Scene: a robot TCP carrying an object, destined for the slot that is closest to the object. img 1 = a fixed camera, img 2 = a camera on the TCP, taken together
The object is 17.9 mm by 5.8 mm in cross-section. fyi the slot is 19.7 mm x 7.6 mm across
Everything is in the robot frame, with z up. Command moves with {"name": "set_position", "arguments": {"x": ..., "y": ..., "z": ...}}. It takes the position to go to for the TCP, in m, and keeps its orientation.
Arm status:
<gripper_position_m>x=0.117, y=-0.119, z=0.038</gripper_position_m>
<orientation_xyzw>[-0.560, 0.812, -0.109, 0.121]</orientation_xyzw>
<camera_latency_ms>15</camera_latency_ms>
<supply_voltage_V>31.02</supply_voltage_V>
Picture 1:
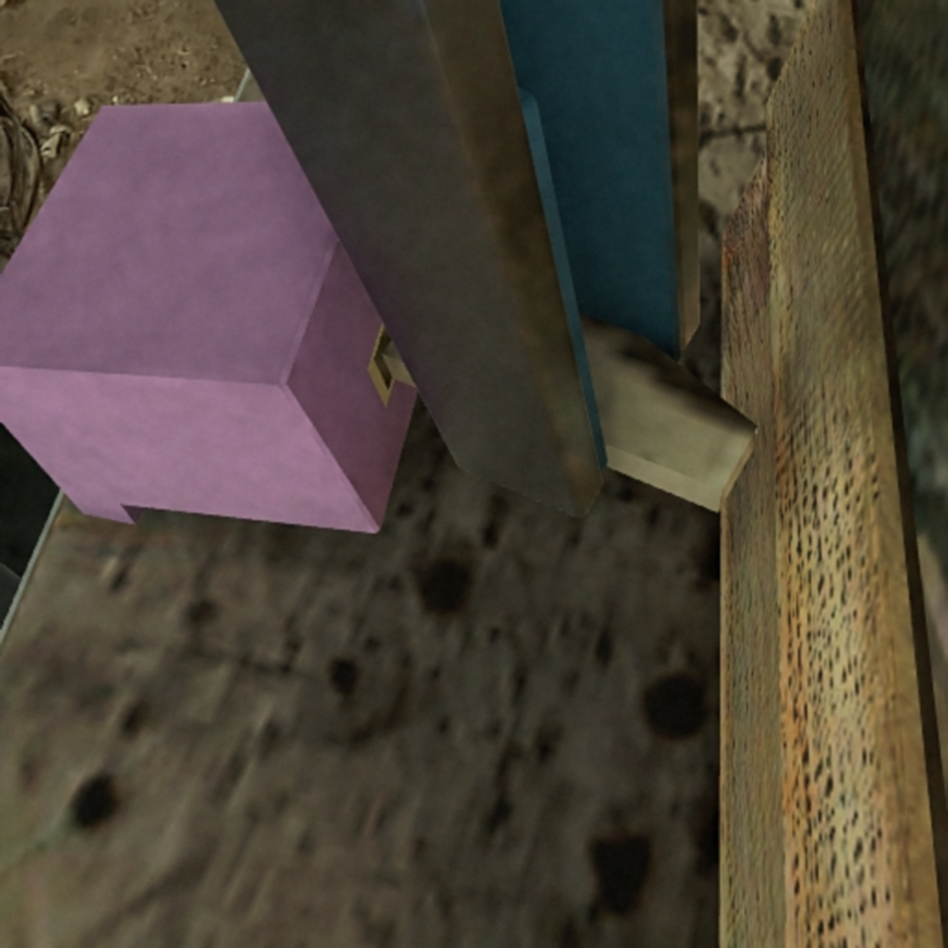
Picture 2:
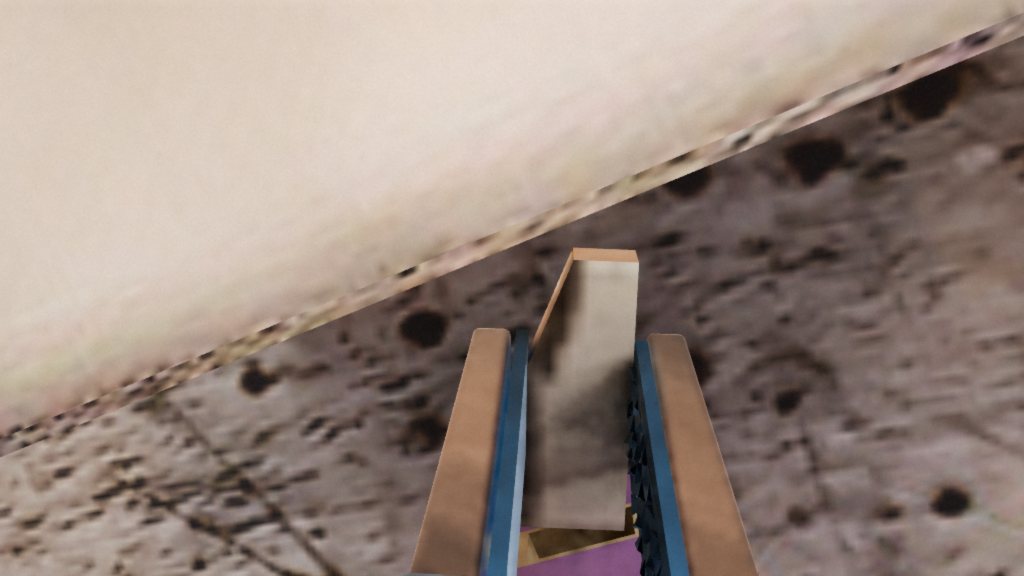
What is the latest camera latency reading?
15 ms

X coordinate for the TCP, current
0.117
